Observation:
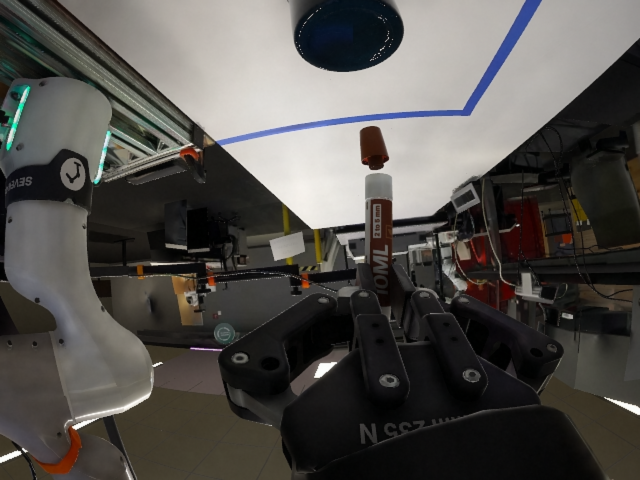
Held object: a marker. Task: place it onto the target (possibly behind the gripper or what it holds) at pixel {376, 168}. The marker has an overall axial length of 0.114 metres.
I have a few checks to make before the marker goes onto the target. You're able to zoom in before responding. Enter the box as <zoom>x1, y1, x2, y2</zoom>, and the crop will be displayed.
<zoom>320, 130, 420, 230</zoom>
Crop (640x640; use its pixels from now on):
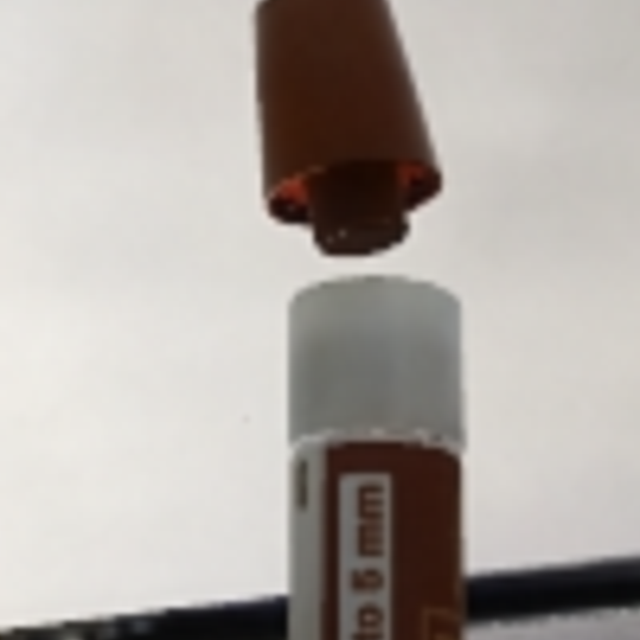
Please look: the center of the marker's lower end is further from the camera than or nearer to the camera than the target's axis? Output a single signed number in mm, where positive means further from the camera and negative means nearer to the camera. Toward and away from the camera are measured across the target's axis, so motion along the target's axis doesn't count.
0
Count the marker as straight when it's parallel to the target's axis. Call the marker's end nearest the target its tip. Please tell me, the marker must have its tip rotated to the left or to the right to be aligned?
To the left.
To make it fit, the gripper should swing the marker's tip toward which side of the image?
Left
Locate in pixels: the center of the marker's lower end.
(374, 305)
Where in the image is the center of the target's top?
(362, 243)
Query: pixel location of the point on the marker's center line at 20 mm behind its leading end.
(376, 494)
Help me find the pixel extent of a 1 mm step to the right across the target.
9.6
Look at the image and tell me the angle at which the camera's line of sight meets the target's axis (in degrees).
70
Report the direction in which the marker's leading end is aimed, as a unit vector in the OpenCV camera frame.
[0.04, -0.99, 0.13]
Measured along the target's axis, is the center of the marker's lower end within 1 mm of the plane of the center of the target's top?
no
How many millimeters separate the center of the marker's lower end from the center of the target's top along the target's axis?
7 mm
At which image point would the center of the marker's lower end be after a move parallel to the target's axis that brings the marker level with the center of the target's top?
(364, 241)
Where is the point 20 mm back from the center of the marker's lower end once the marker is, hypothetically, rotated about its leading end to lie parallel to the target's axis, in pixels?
(404, 495)
